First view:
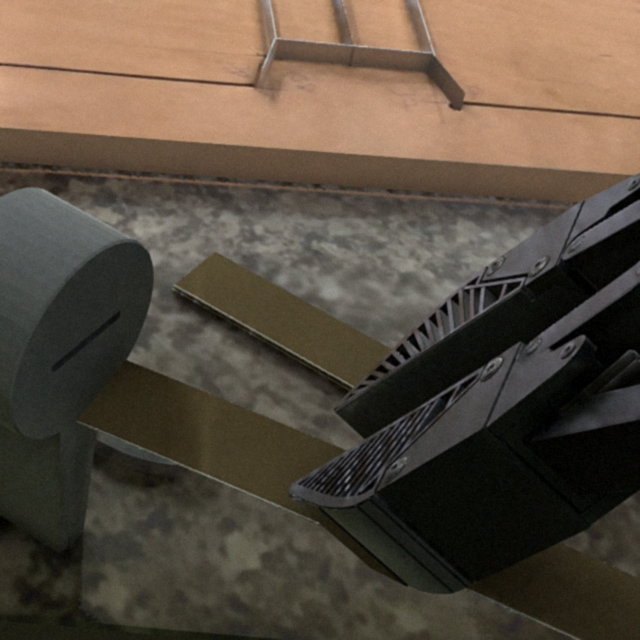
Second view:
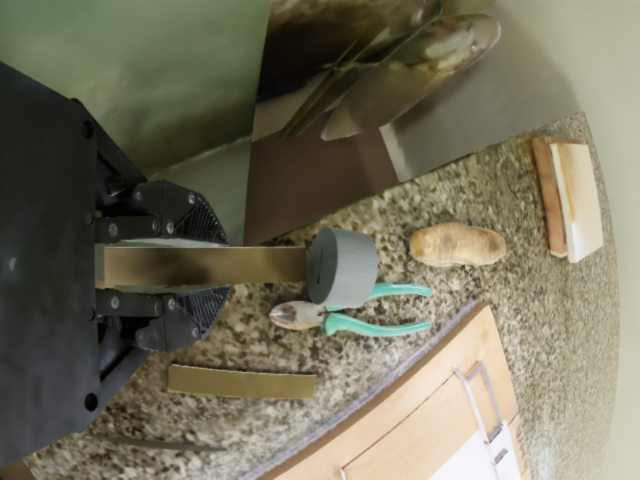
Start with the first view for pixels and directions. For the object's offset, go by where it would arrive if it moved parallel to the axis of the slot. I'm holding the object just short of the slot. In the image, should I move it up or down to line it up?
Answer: up
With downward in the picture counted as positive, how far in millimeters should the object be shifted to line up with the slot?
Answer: -8.1 mm
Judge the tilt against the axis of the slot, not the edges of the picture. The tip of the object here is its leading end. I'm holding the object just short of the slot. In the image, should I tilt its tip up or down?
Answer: Up
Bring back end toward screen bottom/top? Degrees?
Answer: Toward screen bottom, 7°
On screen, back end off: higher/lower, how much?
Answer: Higher, 7°
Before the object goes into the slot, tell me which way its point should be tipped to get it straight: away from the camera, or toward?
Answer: Away
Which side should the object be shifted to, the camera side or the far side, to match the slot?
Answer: The camera side, 9.8 mm.
